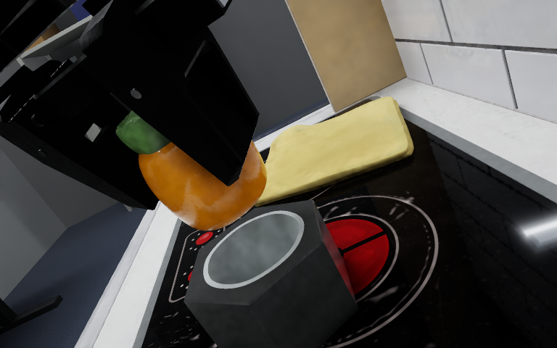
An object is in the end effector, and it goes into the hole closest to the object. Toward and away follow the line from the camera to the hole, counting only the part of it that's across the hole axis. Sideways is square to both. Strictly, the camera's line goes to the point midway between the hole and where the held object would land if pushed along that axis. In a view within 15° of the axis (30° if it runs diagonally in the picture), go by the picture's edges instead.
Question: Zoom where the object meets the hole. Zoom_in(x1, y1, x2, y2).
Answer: zoom_in(140, 158, 330, 348)
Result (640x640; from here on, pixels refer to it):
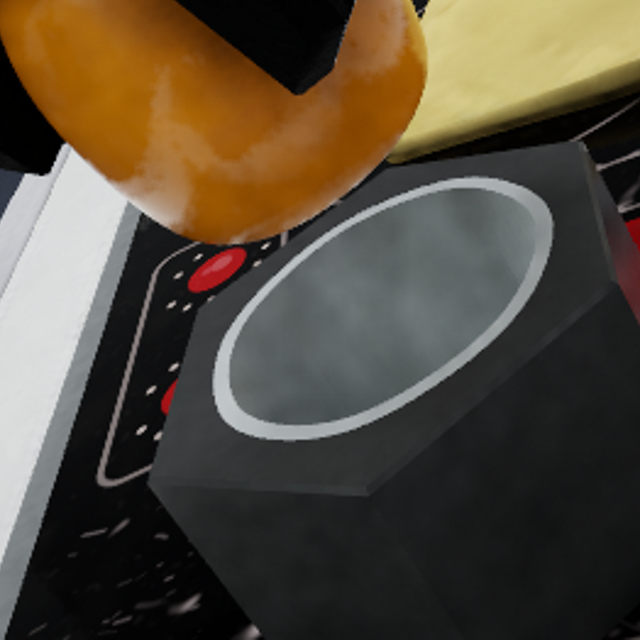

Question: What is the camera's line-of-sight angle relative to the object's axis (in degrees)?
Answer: 65.9 deg

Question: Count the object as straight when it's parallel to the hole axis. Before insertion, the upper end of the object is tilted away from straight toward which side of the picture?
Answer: Left

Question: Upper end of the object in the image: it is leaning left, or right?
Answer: left

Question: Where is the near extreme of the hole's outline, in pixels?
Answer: (427, 379)

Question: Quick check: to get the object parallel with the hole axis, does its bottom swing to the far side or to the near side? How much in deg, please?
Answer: near side, 2.5 deg

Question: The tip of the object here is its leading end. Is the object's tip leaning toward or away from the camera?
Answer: It's leaning away from the camera.

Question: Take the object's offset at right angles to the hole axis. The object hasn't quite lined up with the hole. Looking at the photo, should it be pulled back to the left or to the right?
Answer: It should be pulled back to the left.

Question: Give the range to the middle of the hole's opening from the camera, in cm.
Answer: 14.6 cm

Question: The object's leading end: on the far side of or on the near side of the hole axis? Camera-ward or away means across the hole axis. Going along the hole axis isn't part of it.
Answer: far side

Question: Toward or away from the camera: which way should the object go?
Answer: Toward the camera

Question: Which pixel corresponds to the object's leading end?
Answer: (313, 155)

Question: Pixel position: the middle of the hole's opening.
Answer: (378, 296)

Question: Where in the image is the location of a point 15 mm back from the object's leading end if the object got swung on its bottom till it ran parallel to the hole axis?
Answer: (245, 43)

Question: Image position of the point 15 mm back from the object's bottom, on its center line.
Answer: (235, 52)

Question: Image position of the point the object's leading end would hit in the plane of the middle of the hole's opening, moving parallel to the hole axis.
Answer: (388, 279)

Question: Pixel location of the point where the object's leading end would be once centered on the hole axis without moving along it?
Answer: (301, 171)
